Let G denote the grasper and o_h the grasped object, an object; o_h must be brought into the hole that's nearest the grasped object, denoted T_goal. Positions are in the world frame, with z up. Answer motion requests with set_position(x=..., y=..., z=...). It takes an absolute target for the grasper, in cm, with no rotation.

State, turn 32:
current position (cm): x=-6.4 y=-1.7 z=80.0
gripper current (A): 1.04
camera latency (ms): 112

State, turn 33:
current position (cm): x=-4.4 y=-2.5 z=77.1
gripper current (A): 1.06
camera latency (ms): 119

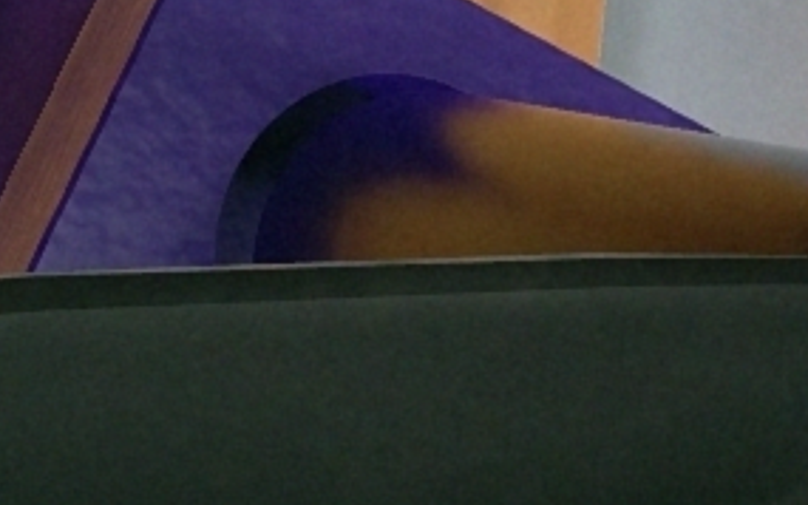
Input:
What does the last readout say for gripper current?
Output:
1.06 A

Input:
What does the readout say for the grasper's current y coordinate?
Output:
-2.5
